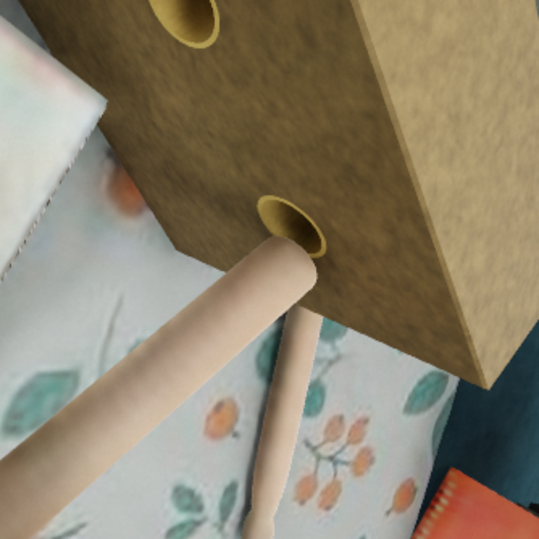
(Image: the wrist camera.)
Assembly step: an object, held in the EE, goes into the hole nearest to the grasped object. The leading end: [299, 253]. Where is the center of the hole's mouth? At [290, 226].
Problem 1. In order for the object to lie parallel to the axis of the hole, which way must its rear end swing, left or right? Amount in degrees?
6 degrees right

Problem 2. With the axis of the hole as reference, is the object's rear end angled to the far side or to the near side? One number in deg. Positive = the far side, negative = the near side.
-1

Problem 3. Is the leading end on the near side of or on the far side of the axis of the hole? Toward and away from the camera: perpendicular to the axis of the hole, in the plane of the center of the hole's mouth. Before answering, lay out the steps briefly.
Leading end at [299, 253], hole at [290, 226]
Gap along the axis ≈ 2.1 mm
Pushed straight in, it lands at [304, 248]
Its miss has a component of 6.9 px to the far side
Scale that way ≈ 1.76 px/mm
Offset = 6.9 / 1.76 = 3.9 mm
Final answer: far side

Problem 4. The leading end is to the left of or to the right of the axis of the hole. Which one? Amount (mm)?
6.3 mm right
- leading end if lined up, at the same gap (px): [285, 232]
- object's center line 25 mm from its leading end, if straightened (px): [236, 321]
